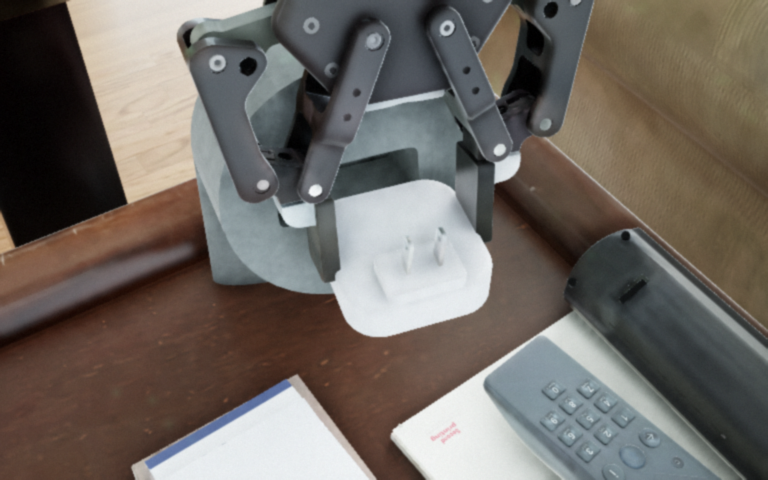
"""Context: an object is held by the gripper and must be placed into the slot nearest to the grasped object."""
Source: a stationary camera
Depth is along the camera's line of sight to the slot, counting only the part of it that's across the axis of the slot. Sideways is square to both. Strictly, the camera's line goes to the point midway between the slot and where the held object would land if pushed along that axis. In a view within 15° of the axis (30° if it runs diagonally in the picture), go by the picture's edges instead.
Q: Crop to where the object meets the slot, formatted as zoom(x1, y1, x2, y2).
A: zoom(200, 60, 520, 380)
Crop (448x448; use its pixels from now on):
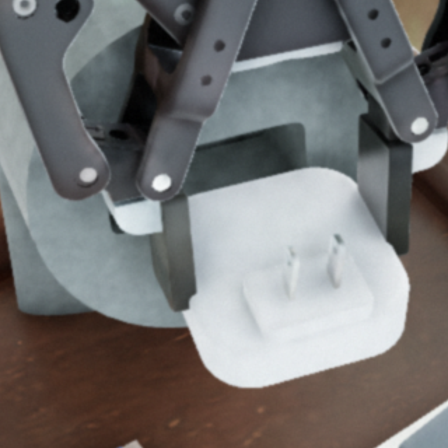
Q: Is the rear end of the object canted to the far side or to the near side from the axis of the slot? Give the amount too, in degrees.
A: Far side, 10°
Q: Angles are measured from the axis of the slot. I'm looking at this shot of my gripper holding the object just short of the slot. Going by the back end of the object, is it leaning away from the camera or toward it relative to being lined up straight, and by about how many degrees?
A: Away from the camera, 10°
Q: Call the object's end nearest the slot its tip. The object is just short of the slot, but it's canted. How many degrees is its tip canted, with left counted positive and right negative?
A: -7°
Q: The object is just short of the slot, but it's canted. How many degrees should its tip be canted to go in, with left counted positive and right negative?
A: +7°
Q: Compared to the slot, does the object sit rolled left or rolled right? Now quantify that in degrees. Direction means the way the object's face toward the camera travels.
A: 0°
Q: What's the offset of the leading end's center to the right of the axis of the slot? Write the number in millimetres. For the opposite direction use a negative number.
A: 5.7
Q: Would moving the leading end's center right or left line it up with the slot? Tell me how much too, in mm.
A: Left, 5.7 mm
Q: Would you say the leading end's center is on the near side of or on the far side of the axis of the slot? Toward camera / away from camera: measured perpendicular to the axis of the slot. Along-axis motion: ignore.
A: Far side
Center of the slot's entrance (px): [208, 177]
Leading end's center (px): [250, 202]
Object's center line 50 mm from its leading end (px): [310, 324]
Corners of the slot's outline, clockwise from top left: [101, 167], [305, 119], [307, 186], [111, 236]
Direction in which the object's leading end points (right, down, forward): [-0.33, -0.68, 0.65]
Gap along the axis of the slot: 3.5 mm
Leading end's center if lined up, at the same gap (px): [212, 183]
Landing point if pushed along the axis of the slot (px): [245, 197]
